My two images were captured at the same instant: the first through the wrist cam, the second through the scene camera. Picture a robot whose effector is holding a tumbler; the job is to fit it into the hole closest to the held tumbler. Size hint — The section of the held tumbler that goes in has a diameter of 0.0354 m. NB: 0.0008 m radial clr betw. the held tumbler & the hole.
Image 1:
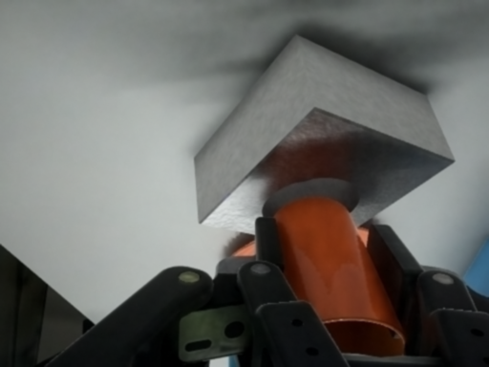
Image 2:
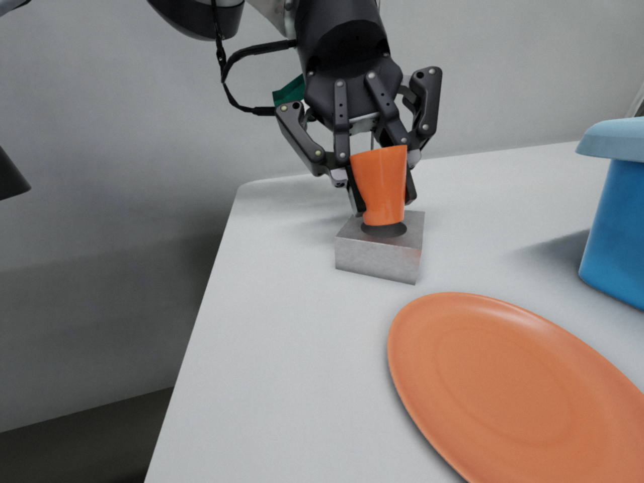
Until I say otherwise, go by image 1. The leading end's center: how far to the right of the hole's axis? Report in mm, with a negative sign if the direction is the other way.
-1.8
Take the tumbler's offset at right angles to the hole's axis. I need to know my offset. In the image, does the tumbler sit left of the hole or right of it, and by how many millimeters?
Left of it, 1.8 mm
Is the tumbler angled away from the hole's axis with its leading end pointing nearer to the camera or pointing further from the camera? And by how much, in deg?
15° further
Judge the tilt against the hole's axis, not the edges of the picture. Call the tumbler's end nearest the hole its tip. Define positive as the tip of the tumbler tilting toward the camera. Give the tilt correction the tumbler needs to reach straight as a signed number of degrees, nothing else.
15
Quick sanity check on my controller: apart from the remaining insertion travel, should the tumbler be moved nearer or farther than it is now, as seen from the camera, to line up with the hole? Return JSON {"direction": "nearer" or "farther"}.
{"direction": "nearer"}
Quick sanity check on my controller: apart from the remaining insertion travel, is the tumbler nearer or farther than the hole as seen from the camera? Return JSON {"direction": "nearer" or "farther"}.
{"direction": "farther"}
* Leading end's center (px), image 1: [310, 225]
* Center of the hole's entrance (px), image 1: [310, 206]
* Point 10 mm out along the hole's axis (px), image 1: [316, 229]
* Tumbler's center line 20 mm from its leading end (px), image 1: [318, 268]
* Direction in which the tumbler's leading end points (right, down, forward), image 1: [-0.05, -0.66, 0.75]
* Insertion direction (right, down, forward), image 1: [-0.11, -0.83, 0.55]
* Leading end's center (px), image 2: [383, 221]
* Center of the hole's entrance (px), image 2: [383, 227]
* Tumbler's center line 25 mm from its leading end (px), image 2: [380, 189]
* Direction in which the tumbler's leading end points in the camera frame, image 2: [0.16, 0.95, 0.27]
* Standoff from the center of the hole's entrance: 6.7 mm
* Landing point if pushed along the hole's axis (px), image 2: [383, 228]
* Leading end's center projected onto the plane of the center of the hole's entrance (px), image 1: [306, 210]
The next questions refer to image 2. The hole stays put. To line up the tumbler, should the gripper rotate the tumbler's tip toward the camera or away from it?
Rotate the tip 12° away from the camera.
